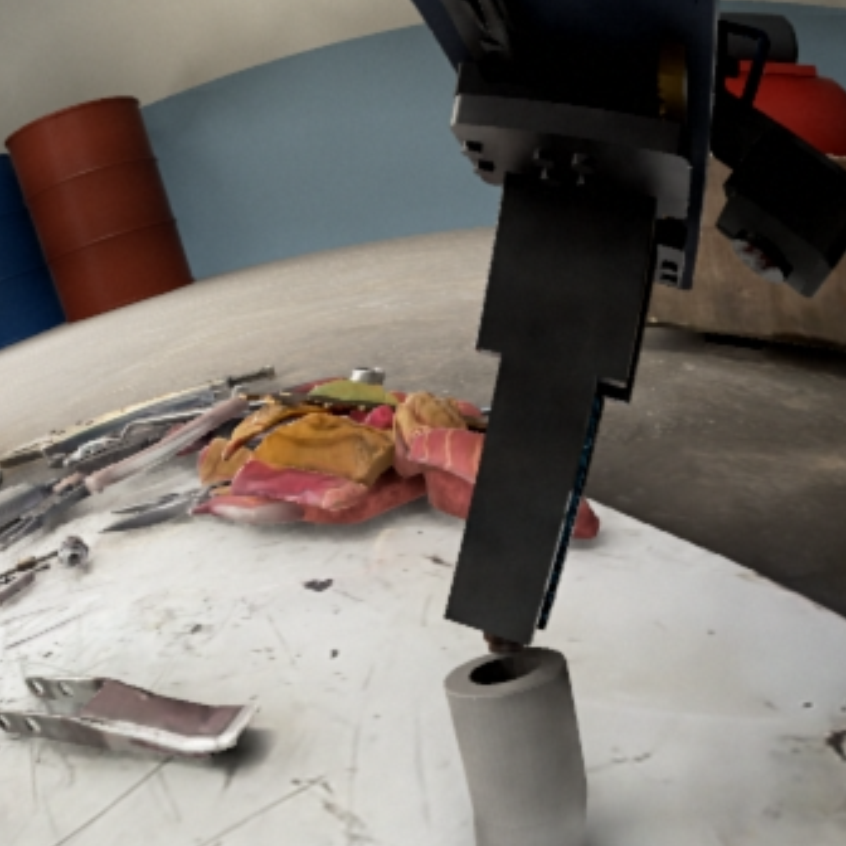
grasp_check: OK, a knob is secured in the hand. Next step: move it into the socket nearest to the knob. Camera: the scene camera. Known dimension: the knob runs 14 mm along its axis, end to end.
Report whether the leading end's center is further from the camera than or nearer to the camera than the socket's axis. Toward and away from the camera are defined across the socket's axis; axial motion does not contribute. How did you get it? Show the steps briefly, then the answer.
Leading end at (506, 650), socket at (504, 669)
Gap along the axis ≈ 2.0 mm
Pushed straight in, it lands at (508, 660)
Its miss has a component of 8.2 px further from the camera
Scale that way ≈ 1.64 px/mm
Offset = 8.2 / 1.64 = 5.0 mm
=> Further
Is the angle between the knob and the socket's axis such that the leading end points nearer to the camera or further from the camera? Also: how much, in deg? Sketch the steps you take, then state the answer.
If it were straight, the knob would be seen about 72° from end-on
It's seen about 81° from end-on
Its tail end leans 81 - 72 = 9° further from the camera, so its leading end points nearer to the camera
=> 9° nearer
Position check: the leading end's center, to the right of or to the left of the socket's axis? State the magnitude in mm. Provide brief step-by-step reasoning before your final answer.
Leading end at (506, 650), socket at (504, 669)
Gap along the axis ≈ 2.0 mm
Pushed straight in, it lands at (508, 660)
Its miss has a component of 6.0 px to the right
Scale that way ≈ 5.03 px/mm
Offset = 6.0 / 5.03 = 1.2 mm
=> 1.2 mm right
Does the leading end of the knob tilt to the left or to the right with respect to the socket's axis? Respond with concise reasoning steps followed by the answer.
Leading end at (506, 650)
10 mm back along its center line: (504, 600)
If it were straight, that would be at (495, 603)
The difference has a component of 9.2 px to the right
At about 5.05 px/mm, that's 9.2 / 5.05 = 1.8 mm
Its tail end leans asin(1.8 / 10) = 10° that way, so its leading end points to the left
=> Left
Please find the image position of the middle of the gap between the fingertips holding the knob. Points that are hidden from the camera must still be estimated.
(499, 618)
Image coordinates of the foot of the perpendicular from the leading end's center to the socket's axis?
(502, 659)
